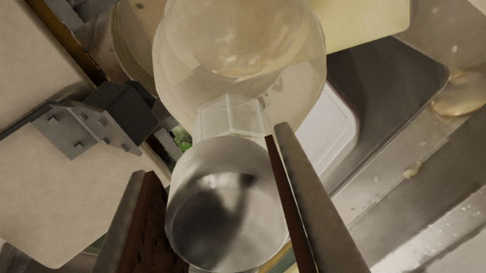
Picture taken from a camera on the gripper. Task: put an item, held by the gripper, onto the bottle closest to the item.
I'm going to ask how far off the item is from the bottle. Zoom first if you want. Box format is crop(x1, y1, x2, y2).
crop(90, 73, 290, 273)
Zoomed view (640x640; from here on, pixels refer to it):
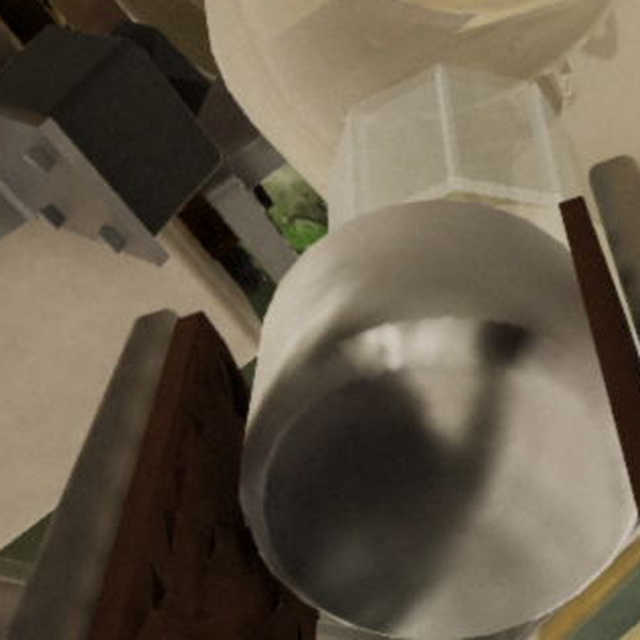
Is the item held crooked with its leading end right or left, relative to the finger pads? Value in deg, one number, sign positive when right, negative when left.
0
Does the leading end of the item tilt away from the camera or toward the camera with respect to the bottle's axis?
away
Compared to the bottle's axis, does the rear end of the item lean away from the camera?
no
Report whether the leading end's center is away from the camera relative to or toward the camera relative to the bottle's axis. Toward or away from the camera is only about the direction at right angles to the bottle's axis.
away
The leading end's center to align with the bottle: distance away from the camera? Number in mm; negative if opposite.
-2.5
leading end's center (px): (436, 354)
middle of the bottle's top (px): (467, 283)
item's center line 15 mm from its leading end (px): (442, 464)
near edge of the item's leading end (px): (419, 199)
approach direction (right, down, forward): [-0.10, -0.66, 0.74]
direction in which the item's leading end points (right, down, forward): [-0.07, -0.45, 0.89]
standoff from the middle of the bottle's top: 5.6 mm
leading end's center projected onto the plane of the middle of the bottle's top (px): (431, 307)
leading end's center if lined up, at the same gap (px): (473, 330)
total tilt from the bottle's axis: 15°
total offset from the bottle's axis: 4.2 mm
